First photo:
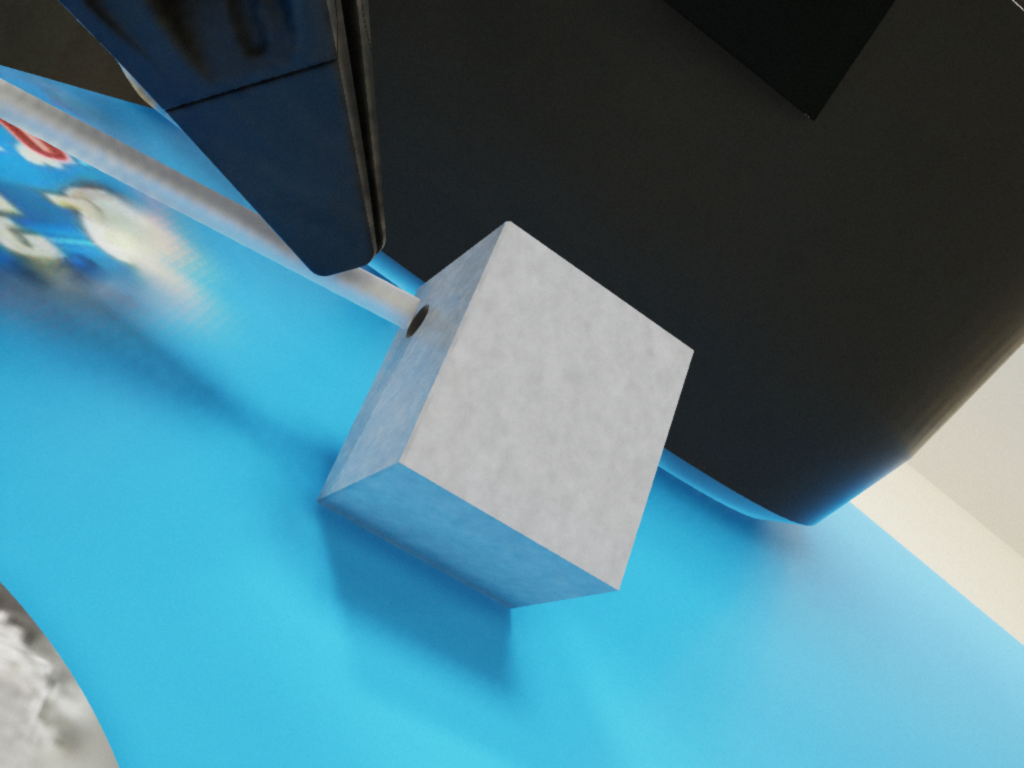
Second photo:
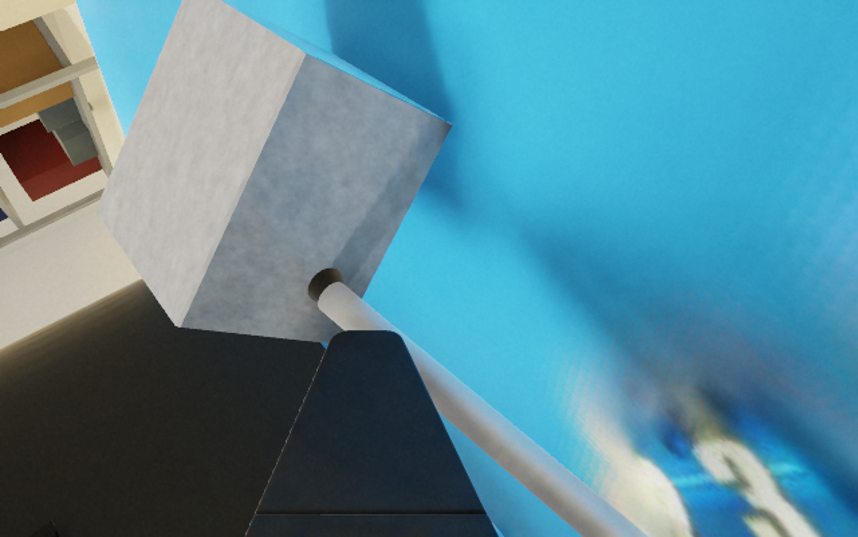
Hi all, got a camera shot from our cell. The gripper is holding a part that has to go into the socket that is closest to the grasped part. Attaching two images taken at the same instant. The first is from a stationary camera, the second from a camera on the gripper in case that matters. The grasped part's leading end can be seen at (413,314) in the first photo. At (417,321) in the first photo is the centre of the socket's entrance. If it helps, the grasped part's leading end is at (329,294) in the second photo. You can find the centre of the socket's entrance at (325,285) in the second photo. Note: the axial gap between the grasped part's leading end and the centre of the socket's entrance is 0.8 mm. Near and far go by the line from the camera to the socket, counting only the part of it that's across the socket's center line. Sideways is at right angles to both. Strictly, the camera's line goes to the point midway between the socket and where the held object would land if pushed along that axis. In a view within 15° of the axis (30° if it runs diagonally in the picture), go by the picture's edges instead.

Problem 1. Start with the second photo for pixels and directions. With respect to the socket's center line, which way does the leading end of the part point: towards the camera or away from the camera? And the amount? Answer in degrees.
Towards, 13°

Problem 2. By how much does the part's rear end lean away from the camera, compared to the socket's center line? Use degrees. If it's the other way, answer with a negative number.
13

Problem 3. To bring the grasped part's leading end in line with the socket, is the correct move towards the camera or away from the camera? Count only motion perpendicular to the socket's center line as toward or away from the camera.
Towards

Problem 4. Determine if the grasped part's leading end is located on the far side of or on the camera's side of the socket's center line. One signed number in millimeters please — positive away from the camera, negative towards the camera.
1.7

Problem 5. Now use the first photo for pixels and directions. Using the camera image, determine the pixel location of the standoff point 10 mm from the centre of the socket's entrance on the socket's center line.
(369,290)

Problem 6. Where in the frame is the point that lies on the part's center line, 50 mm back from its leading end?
(154,178)

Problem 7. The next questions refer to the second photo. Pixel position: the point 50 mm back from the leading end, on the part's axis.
(555,486)

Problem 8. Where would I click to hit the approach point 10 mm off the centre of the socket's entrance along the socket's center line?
(356,315)

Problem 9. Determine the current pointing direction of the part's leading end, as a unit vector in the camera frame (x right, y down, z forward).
[-0.72, -0.55, 0.43]

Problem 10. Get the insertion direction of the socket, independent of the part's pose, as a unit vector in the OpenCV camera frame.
[-0.60, -0.49, 0.63]

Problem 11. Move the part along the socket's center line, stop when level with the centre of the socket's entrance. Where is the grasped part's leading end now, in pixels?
(327,292)

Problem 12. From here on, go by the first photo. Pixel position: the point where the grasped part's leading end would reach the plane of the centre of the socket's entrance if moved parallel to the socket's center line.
(417,317)
